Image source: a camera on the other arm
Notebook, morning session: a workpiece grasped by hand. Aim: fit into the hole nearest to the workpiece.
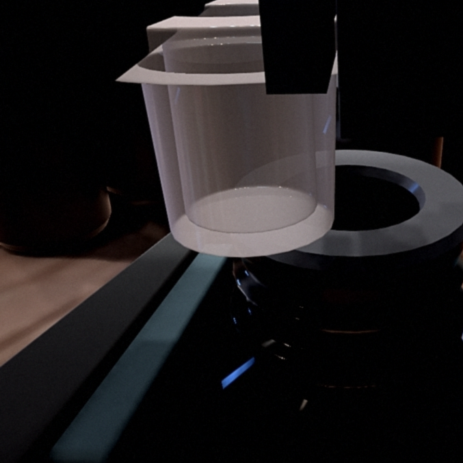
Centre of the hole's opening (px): (350, 194)
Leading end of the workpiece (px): (253, 223)
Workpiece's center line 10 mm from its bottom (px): (238, 55)
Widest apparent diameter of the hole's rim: 142 px
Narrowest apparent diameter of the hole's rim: 62 px
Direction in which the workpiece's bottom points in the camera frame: [0.02, 0.89, 0.45]
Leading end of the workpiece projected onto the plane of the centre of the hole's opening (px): (256, 258)
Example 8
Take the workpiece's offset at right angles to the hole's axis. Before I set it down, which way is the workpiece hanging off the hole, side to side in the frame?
Left
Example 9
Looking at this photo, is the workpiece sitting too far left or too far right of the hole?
It's sitting too far left.
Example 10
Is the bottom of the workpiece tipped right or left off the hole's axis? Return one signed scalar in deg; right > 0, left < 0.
1
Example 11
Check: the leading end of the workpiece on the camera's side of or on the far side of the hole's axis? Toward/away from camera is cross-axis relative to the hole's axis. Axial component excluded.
Camera's side
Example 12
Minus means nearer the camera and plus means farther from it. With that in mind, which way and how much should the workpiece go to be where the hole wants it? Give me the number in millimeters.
+9 mm
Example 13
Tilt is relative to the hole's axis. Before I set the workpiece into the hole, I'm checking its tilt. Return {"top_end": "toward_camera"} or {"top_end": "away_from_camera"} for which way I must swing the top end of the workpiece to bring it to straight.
{"top_end": "toward_camera"}
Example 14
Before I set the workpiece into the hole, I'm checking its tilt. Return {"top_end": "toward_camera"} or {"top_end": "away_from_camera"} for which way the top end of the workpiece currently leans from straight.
{"top_end": "away_from_camera"}
